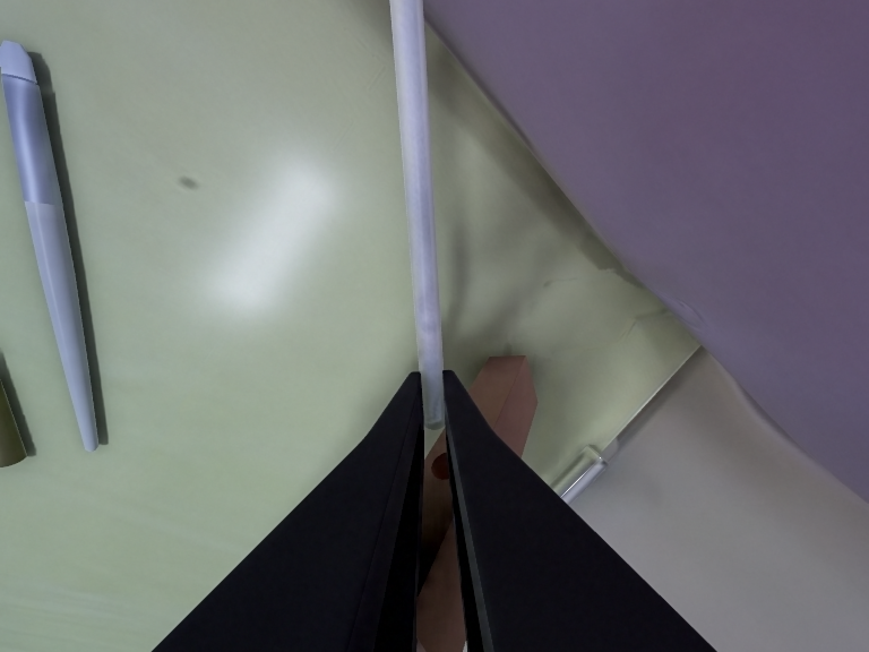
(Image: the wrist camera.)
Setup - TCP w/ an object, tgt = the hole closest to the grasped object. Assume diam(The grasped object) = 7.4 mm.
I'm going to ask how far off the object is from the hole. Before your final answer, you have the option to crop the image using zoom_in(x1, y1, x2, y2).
zoom_in(350, 320, 530, 500)
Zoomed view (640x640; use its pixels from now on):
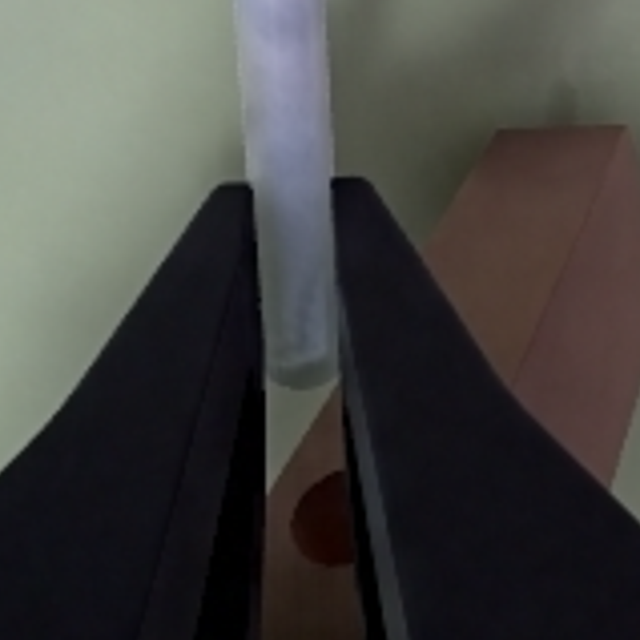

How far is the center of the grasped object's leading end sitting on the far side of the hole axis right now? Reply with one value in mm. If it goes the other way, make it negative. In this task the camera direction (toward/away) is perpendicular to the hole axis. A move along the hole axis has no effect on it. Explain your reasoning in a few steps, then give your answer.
Leading end at (304, 374), hole at (347, 513)
Gap along the axis ≈ 13.0 mm
Pushed straight in, it lands at (347, 482)
Its miss has a component of 28.1 px to the far side
Scale that way ≈ 8.07 px/mm
Offset = 28.1 / 8.07 = 3.5 mm
Final answer: 3.5

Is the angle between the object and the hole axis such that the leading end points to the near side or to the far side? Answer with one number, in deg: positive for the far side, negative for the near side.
-1

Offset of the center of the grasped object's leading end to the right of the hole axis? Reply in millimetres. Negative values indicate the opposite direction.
1.1

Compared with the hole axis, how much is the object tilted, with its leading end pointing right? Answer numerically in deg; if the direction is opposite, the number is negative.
-16

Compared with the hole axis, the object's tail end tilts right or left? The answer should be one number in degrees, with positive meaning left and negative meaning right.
-16
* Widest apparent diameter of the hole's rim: 121 px
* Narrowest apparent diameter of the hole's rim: 91 px
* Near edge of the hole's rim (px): (365, 559)
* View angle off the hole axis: 46 degrees
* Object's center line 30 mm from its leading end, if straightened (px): (186, 85)
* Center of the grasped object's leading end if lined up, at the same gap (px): (302, 403)
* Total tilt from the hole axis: 16 degrees
